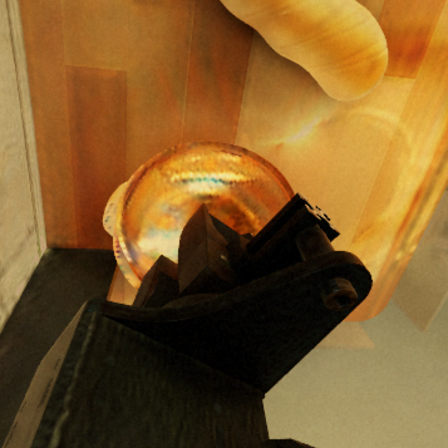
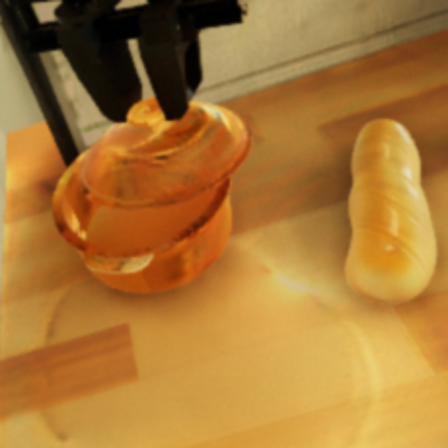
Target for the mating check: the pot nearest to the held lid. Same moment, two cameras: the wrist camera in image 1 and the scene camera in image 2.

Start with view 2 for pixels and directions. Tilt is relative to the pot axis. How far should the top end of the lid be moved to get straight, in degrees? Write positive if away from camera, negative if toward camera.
-8.6°
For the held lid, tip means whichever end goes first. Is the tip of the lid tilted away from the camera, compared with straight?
No
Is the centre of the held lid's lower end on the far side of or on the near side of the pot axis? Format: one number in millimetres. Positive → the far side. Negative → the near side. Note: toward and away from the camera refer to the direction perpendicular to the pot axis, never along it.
0
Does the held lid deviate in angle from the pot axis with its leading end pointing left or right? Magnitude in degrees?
right, 0.2 degrees
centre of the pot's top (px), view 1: (200, 244)
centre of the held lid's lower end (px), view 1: (206, 231)
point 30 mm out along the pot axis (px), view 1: (208, 280)
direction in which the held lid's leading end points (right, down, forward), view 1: [0.08, -0.48, 0.87]
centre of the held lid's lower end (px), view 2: (162, 152)
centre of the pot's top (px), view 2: (138, 183)
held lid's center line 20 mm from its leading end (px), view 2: (151, 116)
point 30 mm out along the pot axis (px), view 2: (121, 137)
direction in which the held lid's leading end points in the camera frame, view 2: [0.30, 0.81, 0.51]
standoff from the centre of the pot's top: 13 mm
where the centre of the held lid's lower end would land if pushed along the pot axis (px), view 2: (169, 172)
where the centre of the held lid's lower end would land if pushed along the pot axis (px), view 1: (202, 217)
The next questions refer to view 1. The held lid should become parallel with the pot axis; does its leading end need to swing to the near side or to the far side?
near side
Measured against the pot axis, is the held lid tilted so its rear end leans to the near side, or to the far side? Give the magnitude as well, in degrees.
near side, 2.3 degrees
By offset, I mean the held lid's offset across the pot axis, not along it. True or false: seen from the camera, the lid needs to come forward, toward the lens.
False
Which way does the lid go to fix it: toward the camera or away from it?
Away from the camera, 15 mm.
